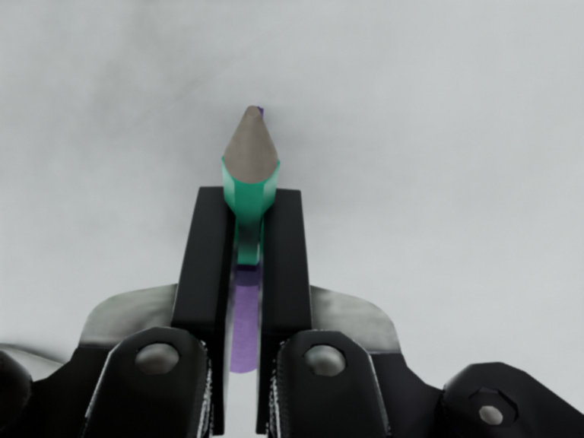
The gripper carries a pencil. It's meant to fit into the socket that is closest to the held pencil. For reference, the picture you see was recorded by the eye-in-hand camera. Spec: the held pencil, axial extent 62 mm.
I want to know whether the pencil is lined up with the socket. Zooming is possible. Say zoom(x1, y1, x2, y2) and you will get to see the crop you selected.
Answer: zoom(180, 110, 380, 310)
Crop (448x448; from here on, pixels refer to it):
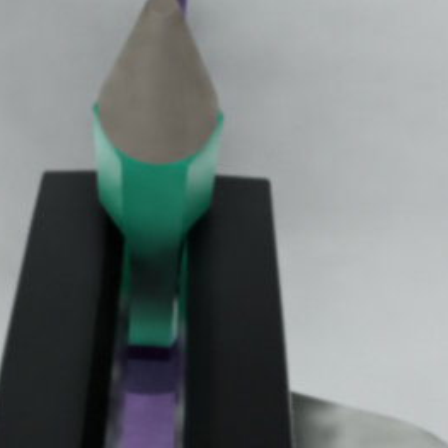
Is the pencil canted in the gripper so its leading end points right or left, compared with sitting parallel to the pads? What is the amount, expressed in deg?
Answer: 0°
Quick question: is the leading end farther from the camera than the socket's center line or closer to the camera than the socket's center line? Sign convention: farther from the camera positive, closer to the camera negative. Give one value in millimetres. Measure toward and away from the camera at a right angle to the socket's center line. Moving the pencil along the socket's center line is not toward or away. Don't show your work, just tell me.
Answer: 0.5
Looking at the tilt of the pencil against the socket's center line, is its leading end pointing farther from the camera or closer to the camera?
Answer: farther
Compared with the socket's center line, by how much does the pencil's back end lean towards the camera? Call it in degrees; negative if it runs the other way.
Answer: 19
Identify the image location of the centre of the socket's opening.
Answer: (148, 325)
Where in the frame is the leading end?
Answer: (150, 310)
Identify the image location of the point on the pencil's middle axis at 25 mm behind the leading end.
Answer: (153, 226)
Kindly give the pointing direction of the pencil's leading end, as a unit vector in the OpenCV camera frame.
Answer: [-0.08, 0.31, 0.95]
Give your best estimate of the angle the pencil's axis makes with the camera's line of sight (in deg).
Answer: 16
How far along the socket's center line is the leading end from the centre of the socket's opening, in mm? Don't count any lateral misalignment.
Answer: 1.8 mm
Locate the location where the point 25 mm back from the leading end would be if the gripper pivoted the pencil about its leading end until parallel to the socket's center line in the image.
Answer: (162, 140)
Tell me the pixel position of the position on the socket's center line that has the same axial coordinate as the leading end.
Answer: (149, 315)
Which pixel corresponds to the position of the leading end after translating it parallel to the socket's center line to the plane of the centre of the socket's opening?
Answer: (149, 321)
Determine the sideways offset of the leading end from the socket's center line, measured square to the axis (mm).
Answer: 0.5
